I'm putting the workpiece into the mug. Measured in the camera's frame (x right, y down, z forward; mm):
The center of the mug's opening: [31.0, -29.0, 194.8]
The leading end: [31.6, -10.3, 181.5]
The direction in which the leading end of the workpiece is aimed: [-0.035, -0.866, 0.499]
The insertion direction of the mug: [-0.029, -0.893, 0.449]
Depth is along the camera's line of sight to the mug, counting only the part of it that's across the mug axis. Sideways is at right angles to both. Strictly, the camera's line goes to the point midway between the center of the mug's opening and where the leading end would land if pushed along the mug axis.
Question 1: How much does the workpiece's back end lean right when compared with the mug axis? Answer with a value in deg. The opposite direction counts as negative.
1.0
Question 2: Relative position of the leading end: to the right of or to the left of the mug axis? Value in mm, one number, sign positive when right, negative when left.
1
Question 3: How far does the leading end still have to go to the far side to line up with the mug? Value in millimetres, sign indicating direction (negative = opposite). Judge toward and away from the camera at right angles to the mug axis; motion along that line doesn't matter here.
3
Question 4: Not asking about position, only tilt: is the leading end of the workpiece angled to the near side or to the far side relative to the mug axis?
far side
